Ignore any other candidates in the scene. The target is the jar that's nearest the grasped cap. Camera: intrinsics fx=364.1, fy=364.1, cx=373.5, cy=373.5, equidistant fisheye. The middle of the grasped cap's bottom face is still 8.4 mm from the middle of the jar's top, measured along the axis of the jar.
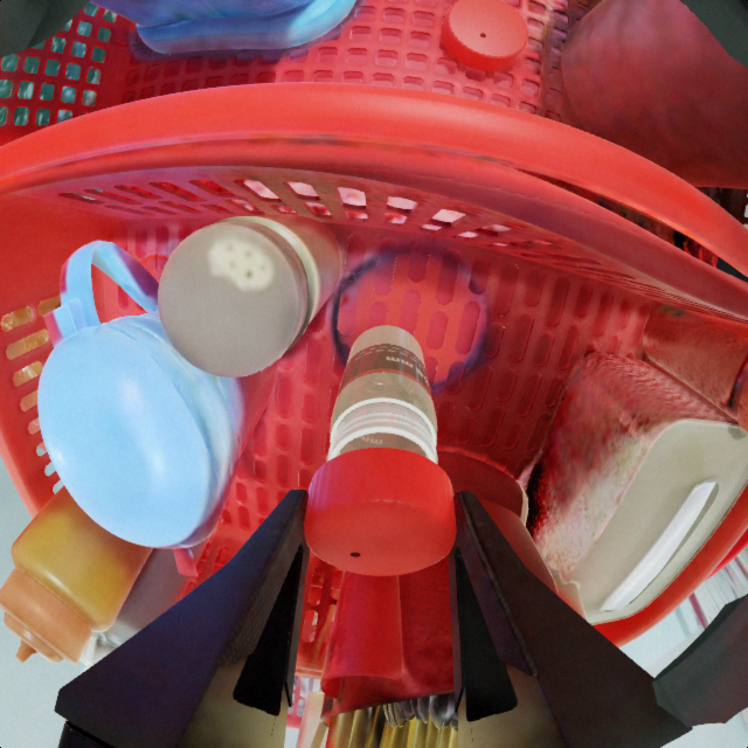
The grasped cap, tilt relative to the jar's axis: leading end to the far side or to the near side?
Near side
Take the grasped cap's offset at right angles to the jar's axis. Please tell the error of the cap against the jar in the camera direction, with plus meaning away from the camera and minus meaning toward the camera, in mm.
+2.3 mm
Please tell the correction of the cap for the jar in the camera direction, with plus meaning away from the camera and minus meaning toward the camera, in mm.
-2.3 mm
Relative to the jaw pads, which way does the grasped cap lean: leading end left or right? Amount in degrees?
0°
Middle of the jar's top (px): (382, 474)
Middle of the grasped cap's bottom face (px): (381, 497)
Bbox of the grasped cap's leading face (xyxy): [309, 447, 452, 534]
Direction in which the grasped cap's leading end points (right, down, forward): [0.03, -0.54, 0.84]
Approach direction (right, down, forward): [0.04, -0.41, 0.91]
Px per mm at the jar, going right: 3.2
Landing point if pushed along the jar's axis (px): (381, 479)
